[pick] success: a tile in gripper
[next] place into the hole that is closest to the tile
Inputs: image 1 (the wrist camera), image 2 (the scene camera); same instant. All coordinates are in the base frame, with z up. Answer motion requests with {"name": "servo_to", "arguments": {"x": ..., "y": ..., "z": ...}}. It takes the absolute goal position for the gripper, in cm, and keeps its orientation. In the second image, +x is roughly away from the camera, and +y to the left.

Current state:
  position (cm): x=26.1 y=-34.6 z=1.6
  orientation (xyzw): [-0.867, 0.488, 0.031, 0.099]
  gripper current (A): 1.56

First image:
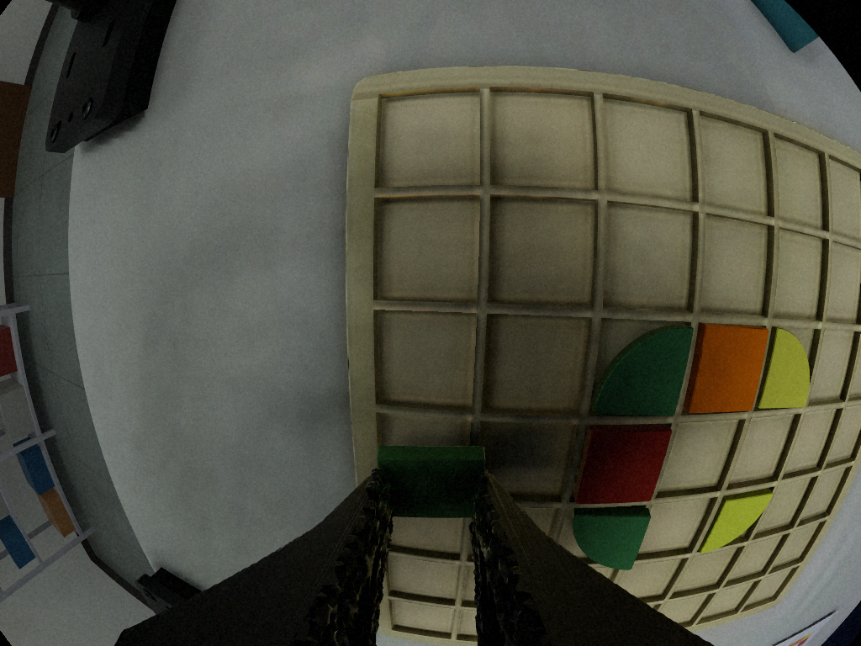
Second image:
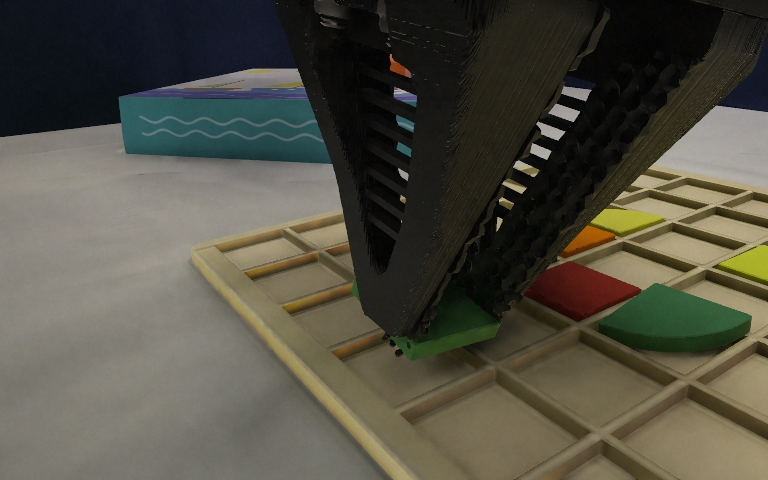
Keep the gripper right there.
{"name": "servo_to", "arguments": {"x": 26.1, "y": -34.6, "z": 1.6}}

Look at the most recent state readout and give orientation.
[-0.867, 0.488, 0.031, 0.099]

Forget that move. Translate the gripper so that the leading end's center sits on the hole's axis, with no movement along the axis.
{"name": "servo_to", "arguments": {"x": 25.8, "y": -34.2, "z": 1.6}}
